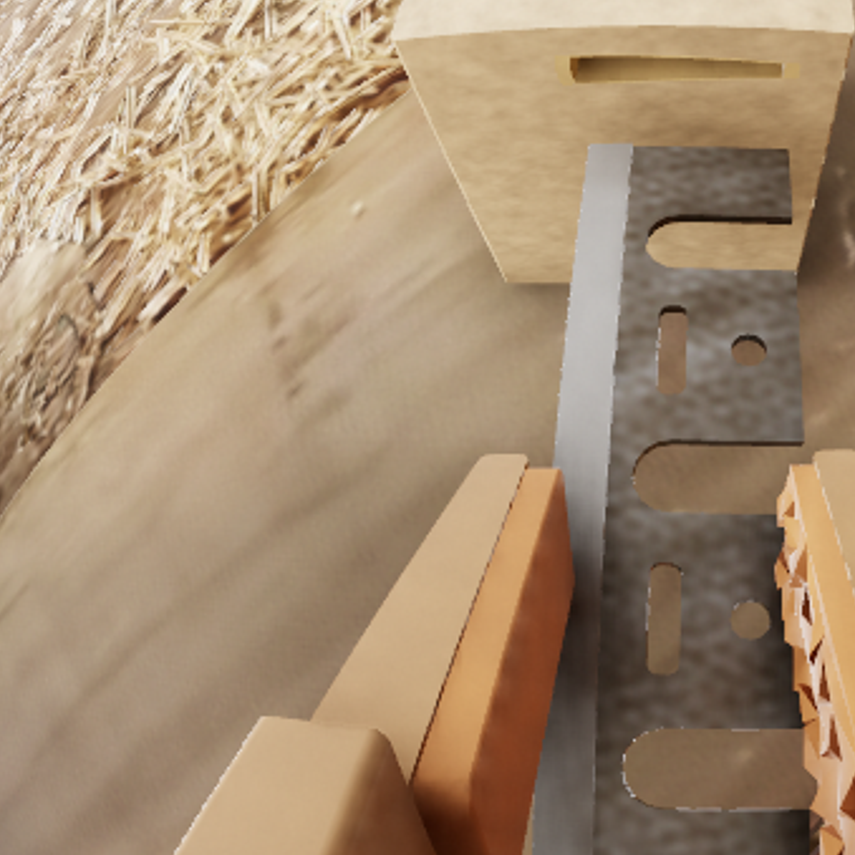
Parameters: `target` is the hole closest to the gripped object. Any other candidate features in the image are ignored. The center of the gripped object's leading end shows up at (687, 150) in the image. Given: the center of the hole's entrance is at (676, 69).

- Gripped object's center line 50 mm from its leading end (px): (675, 557)
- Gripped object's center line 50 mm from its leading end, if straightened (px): (672, 566)
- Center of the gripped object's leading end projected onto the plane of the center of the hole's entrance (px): (690, 90)
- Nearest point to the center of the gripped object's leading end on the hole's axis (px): (672, 129)
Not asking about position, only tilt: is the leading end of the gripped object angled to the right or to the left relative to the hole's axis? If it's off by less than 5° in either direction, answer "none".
none
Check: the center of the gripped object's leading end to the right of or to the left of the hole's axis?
Right
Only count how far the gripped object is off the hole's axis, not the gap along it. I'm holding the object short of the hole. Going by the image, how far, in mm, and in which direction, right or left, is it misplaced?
1.9 mm, right
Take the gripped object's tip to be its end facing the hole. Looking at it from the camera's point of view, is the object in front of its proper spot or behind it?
behind
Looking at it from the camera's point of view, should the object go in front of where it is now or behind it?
front
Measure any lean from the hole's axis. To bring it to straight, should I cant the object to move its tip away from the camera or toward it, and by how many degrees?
Tip toward the camera, 6°
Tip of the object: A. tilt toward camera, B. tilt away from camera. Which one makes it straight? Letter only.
A
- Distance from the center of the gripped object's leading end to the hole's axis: 4.5 mm
